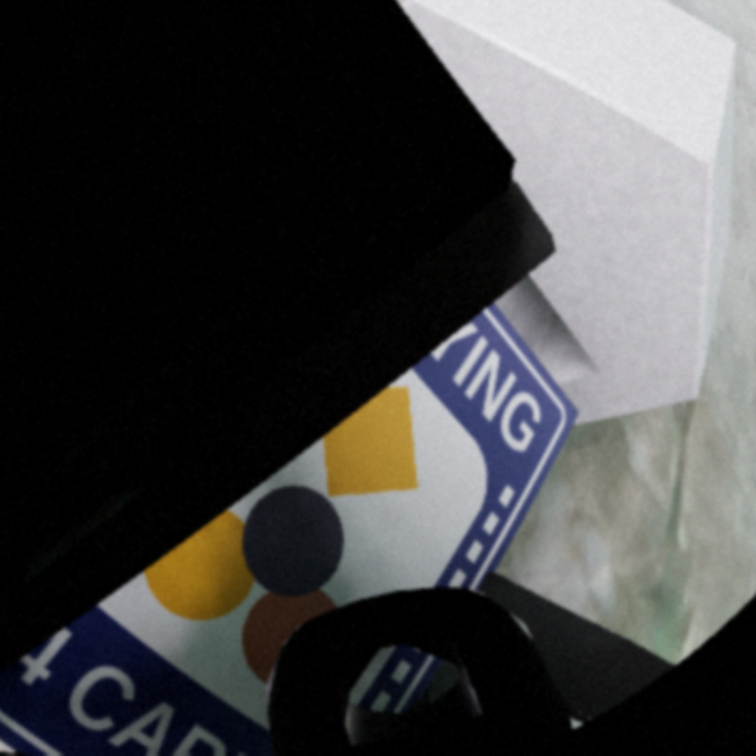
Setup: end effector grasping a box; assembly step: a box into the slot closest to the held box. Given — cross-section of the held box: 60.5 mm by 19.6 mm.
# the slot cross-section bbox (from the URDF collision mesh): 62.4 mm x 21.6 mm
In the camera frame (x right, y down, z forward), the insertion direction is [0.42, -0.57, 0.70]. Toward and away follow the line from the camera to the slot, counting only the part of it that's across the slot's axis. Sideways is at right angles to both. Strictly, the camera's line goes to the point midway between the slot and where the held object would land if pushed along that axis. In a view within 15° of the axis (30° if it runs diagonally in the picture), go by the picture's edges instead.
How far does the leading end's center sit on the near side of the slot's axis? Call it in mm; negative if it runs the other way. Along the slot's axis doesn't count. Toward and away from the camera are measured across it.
+3.8
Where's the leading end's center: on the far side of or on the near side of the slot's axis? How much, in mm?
3.8 mm to the near side
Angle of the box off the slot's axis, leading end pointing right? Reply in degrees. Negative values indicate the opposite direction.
+3
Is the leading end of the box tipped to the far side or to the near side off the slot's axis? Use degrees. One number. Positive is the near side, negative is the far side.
+5
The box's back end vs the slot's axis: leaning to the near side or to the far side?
Far side
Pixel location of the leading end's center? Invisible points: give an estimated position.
[441, 295]
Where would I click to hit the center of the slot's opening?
[465, 266]
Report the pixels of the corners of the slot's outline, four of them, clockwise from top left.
[323, 155], [399, 102], [601, 372], [515, 393]
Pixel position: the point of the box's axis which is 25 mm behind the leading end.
[358, 404]
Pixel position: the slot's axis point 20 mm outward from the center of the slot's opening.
[416, 339]
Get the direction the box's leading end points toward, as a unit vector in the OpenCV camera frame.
[0.49, -0.60, 0.63]
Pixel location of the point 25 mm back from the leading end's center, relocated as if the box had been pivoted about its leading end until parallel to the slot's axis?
[368, 403]
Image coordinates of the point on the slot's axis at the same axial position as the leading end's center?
[436, 309]
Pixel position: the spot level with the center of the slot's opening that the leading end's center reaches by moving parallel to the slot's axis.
[470, 252]
